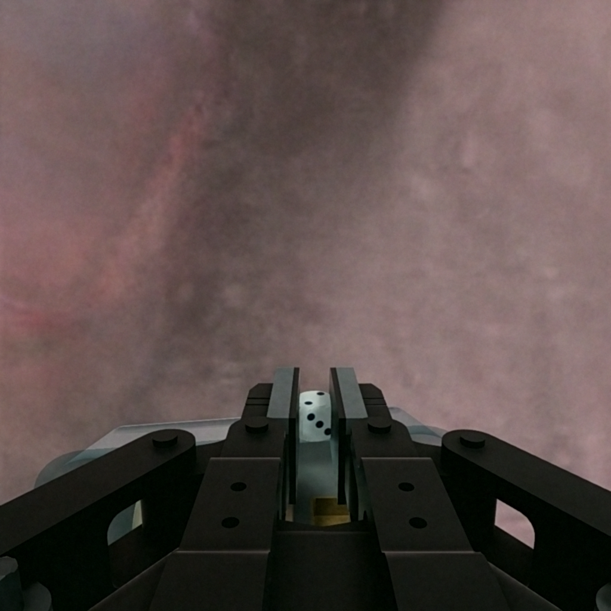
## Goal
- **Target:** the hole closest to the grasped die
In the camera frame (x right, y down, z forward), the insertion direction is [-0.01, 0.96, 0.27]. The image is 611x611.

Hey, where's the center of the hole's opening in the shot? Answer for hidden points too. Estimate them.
(341, 514)

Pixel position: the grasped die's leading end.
(314, 432)

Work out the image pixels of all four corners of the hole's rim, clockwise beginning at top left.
(312, 498), (364, 497), (372, 532), (315, 533)

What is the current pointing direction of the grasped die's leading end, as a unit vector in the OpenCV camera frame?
[0.00, 0.96, 0.27]

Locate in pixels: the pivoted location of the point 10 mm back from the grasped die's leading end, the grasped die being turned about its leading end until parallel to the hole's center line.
(314, 401)

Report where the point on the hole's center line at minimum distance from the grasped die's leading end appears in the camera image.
(343, 433)

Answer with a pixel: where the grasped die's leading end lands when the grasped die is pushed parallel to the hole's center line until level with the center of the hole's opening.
(313, 514)

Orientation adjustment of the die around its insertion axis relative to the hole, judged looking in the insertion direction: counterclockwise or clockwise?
clockwise

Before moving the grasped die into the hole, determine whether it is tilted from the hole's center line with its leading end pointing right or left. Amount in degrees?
right, 0.6 degrees

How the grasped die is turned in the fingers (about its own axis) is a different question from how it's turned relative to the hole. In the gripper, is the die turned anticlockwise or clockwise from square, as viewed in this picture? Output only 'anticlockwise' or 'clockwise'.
anticlockwise

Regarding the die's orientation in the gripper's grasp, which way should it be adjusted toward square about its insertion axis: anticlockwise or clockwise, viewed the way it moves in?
Clockwise

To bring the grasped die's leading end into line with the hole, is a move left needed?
no

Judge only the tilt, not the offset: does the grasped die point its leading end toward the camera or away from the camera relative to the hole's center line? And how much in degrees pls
toward, 0.4 degrees

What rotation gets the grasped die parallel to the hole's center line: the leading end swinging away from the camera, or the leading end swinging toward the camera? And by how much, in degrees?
away, 0.4 degrees

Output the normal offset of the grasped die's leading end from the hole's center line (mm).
8.5 mm
